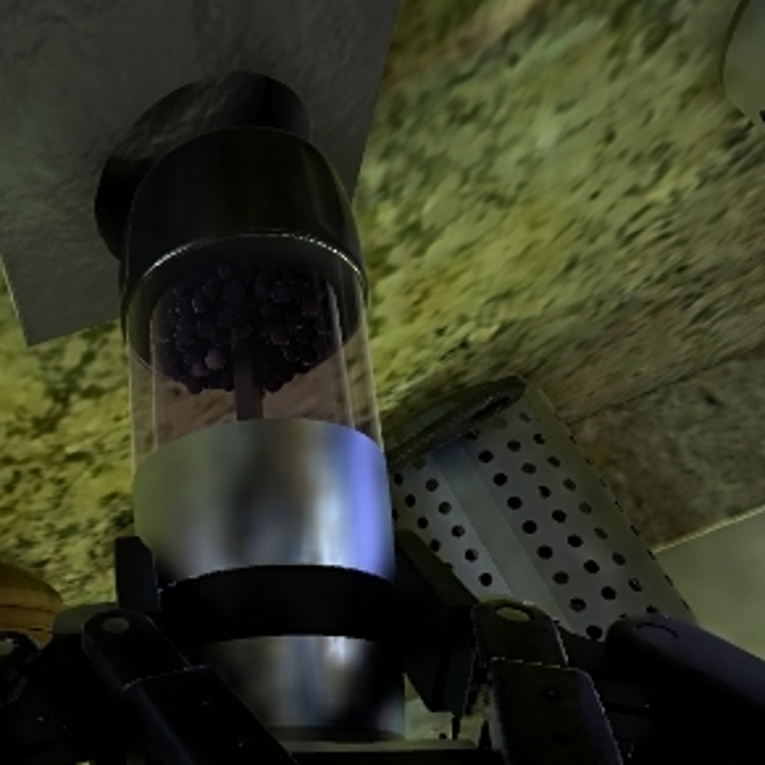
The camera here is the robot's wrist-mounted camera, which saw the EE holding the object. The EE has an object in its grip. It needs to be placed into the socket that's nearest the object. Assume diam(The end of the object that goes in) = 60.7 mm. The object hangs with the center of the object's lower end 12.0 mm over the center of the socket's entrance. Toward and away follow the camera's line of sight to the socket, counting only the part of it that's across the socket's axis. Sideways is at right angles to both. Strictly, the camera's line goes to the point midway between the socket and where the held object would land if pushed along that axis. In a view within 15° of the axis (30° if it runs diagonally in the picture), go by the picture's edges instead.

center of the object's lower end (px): x=232, y=211
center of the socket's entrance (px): x=203, y=185
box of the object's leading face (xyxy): [130, 121, 338, 282]
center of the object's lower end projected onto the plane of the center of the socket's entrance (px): x=216, y=181
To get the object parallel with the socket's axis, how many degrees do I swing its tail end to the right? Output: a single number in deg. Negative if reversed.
17
